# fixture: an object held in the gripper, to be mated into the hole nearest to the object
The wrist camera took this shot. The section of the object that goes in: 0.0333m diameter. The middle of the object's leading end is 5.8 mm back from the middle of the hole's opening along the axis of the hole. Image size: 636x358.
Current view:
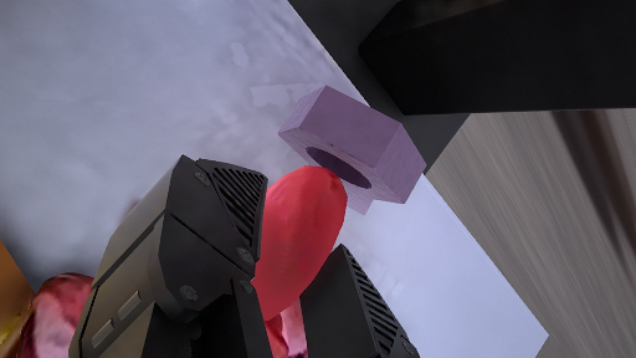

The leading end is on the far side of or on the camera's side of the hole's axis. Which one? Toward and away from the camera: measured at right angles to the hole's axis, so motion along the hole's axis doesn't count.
Camera's side

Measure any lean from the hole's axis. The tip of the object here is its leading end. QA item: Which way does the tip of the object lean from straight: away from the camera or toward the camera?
The tip leans 3° away from the camera.

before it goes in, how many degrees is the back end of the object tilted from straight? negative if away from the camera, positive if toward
+3°

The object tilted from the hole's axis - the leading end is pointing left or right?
Right

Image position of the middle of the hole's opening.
(338, 168)

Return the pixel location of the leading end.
(331, 174)

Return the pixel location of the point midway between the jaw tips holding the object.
(283, 233)

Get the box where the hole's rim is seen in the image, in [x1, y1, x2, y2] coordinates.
[306, 146, 371, 188]

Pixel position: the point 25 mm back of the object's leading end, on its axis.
(296, 221)

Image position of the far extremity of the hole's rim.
(334, 174)

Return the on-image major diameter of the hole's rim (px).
76

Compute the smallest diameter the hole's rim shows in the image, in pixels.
17

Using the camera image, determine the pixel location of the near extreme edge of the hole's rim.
(343, 160)

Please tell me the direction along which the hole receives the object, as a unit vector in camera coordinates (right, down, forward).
[0.52, -0.84, 0.17]

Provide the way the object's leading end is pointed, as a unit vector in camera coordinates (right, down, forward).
[0.59, -0.78, 0.22]

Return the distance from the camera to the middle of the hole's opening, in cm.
17.8 cm

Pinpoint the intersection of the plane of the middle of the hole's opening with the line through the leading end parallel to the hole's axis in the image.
(338, 163)
